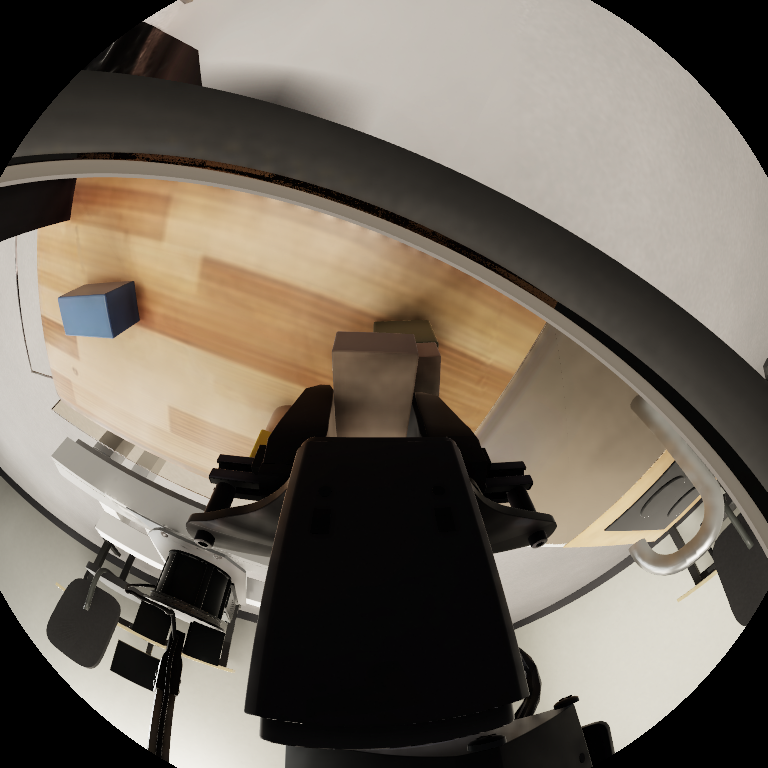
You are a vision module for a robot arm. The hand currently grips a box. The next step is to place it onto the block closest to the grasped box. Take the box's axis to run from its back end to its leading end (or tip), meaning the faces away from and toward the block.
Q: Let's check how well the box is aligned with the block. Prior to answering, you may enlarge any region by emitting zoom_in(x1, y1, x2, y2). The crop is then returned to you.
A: zoom_in(200, 300, 420, 520)
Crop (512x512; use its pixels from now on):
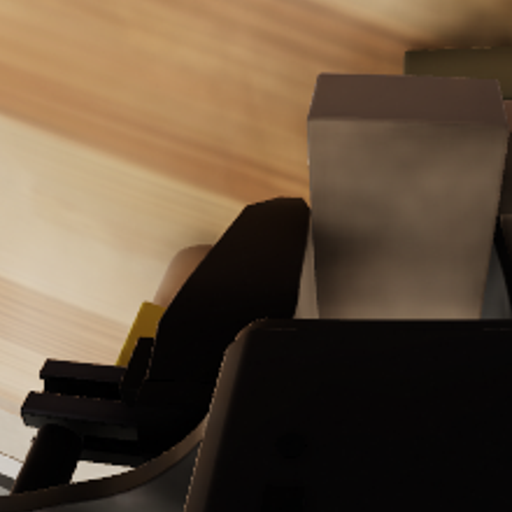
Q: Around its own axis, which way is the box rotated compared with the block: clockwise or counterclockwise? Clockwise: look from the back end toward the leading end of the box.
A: Clockwise
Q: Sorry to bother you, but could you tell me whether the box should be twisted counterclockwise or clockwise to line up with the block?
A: Counterclockwise
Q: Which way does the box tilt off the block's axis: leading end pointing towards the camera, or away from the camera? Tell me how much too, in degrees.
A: 5 degrees towards
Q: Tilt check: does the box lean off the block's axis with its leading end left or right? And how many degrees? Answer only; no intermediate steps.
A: 1 degree left
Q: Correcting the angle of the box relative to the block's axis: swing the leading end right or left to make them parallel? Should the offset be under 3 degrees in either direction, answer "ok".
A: ok
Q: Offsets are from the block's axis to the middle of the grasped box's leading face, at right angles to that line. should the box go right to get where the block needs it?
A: yes
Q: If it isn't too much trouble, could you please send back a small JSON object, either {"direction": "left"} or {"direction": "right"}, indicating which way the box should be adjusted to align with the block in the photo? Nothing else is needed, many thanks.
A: {"direction": "right"}
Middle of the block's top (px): [480, 206]
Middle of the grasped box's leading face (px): [401, 223]
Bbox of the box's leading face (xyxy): [317, 70, 498, 335]
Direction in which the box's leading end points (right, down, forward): [-0.03, -0.59, 0.80]
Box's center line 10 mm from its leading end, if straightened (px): [400, 256]
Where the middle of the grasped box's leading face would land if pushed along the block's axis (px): [401, 212]
